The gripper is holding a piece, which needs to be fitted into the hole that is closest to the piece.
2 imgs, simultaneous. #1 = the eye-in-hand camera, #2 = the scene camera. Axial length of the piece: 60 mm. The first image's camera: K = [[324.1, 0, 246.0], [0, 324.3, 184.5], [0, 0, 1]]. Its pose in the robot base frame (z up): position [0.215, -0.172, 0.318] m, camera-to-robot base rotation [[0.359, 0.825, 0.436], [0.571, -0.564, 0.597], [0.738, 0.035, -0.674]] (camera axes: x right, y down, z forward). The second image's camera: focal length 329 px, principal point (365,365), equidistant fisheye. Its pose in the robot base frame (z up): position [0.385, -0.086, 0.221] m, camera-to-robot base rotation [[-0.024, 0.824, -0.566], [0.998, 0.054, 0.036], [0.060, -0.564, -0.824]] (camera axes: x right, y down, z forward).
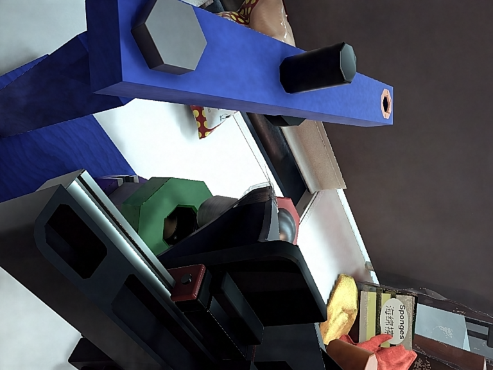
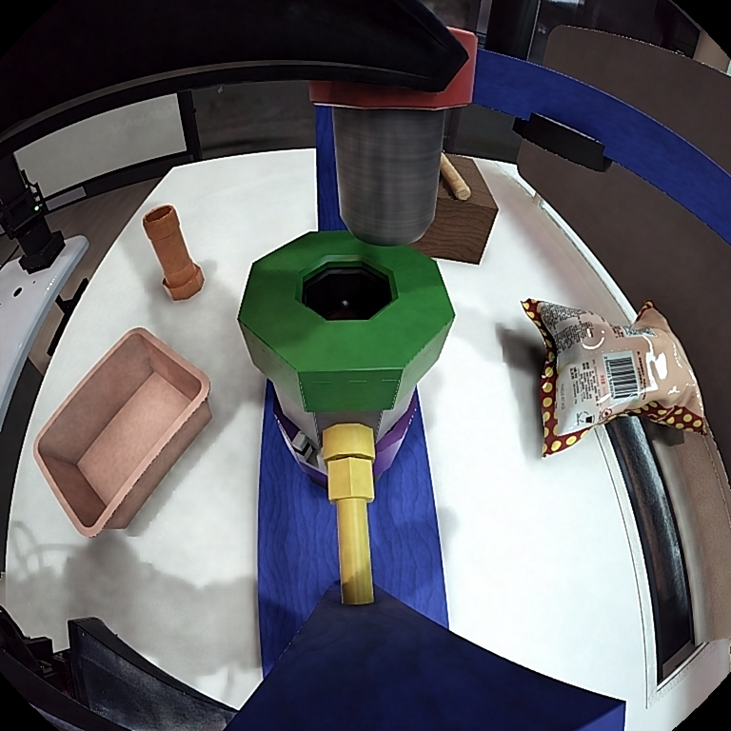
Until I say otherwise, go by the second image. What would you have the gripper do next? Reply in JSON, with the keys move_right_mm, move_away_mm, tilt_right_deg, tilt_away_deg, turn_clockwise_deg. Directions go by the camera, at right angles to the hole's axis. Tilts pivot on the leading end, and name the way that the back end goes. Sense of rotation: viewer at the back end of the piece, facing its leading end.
{"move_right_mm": -10.3, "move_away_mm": -4.9, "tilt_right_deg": 5, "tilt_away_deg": 0, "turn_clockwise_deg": 0}
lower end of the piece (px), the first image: (210,215)
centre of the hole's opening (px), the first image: (183,228)
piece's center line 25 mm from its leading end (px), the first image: (239,222)
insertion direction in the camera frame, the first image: [-0.74, -0.03, 0.67]
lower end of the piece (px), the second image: (387,226)
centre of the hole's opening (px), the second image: (346,283)
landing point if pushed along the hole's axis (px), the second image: (380,276)
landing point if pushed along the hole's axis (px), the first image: (191,212)
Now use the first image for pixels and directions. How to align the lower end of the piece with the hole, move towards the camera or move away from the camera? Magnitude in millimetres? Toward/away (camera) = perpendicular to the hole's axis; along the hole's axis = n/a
3.7 mm towards
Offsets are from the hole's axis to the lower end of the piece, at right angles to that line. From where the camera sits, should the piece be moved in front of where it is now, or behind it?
in front
